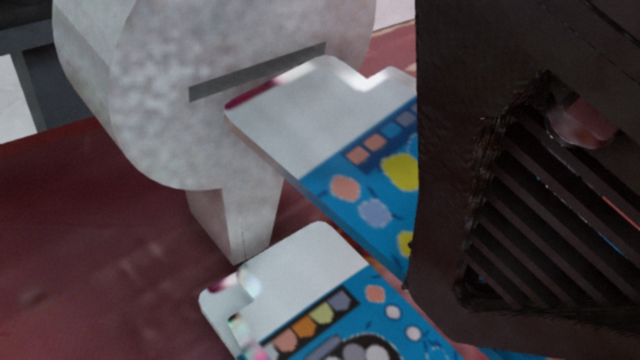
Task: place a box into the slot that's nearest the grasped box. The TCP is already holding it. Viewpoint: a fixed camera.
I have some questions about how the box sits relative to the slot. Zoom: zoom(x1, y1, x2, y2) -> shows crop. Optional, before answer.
zoom(80, 0, 420, 340)
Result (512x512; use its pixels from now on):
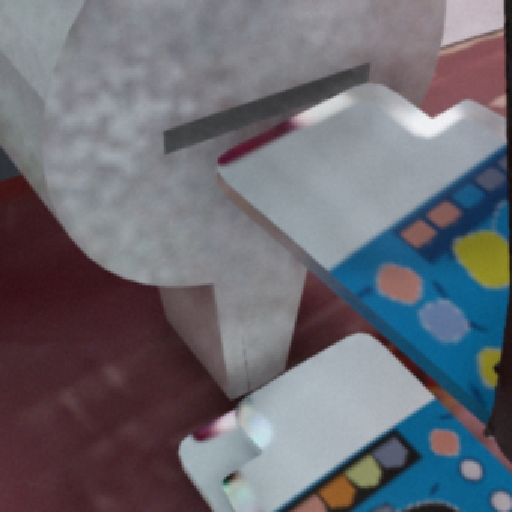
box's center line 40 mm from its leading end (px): (463, 256)
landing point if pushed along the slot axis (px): (274, 104)
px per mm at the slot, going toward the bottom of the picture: 5.4
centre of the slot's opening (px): (275, 105)
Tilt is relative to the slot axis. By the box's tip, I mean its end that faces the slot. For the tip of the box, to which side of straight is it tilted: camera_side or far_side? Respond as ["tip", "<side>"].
["tip", "camera_side"]
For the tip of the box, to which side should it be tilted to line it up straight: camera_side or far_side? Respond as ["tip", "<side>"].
["tip", "far_side"]
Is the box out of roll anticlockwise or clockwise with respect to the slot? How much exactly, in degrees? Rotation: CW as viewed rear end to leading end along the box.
clockwise, 2°
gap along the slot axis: 6.3 mm
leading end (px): (294, 121)
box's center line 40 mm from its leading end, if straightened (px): (443, 254)
